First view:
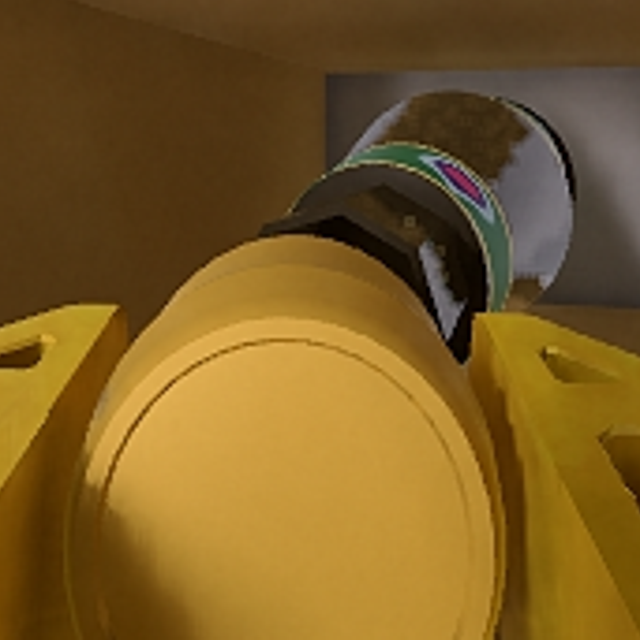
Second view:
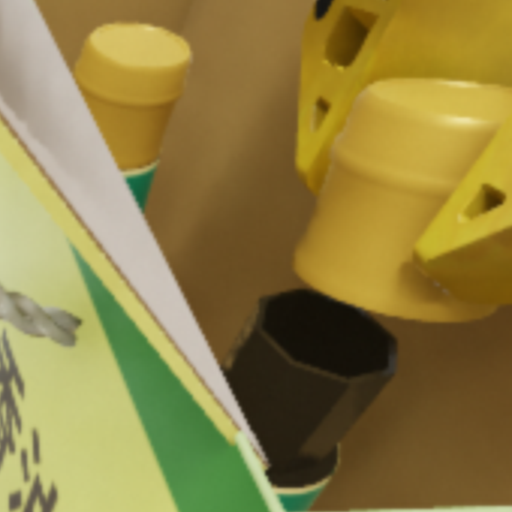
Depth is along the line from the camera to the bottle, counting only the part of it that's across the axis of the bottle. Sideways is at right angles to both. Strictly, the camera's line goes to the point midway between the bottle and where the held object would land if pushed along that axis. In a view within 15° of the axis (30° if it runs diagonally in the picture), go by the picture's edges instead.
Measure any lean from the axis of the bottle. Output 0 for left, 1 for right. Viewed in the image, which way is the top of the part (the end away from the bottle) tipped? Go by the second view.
0
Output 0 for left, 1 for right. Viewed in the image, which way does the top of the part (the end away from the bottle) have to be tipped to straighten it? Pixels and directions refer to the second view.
1
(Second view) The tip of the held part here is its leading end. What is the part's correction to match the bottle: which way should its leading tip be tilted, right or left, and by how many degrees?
Left, 10 degrees
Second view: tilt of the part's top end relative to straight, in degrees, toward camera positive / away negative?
-10°
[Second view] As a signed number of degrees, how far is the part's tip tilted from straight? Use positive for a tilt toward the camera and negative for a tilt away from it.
+10°
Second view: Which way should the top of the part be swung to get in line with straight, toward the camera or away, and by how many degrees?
Toward the camera, 10°
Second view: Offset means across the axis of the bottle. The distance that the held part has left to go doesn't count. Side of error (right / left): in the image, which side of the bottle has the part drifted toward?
Right
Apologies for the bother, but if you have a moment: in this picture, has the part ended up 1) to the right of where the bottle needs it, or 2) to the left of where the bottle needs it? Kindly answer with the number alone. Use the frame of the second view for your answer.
1
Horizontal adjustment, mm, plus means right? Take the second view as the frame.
-4 mm
